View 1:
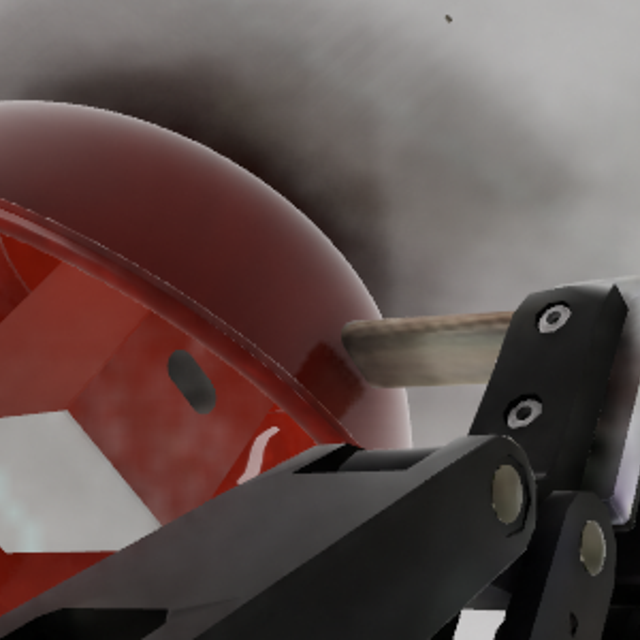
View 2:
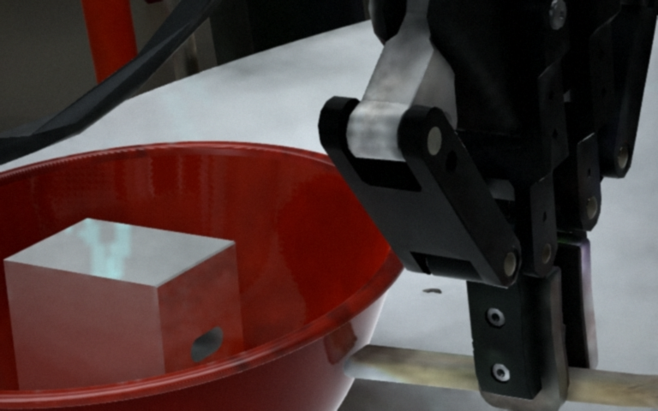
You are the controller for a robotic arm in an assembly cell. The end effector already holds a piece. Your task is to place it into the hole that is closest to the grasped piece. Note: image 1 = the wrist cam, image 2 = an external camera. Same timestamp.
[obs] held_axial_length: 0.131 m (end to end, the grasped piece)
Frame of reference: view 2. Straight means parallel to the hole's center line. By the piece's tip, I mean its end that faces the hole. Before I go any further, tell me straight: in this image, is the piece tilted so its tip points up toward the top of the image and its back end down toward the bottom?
No

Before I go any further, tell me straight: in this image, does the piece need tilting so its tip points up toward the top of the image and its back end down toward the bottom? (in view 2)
Yes

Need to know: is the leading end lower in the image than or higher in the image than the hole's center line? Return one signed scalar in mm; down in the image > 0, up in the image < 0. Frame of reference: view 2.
-3.1

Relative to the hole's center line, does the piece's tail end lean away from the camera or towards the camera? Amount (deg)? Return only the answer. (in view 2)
2 deg towards

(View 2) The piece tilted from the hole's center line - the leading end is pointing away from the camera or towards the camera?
Away

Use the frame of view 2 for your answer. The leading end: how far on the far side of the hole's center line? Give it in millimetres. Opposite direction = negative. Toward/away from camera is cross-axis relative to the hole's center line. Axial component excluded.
+1.7

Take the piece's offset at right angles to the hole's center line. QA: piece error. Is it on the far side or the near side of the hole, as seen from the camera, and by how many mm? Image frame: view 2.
Far side, 1.7 mm

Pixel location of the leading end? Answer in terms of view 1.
(360, 355)

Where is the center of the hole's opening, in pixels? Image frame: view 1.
(192, 382)

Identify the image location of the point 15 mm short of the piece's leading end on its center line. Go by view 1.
(427, 352)

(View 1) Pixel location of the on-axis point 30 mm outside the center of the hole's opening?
(309, 367)

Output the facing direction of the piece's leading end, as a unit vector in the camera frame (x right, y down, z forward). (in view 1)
[-0.83, 0.15, 0.54]

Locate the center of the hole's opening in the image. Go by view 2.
(207, 344)

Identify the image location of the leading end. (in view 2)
(355, 360)

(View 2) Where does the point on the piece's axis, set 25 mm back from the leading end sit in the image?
(440, 368)

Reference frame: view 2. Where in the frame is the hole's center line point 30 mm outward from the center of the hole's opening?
(302, 362)

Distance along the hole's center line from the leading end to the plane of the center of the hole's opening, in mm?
44.5 mm

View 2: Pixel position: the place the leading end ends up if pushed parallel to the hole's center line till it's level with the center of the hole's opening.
(212, 333)

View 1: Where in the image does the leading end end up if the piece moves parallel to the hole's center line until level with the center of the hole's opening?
(178, 378)
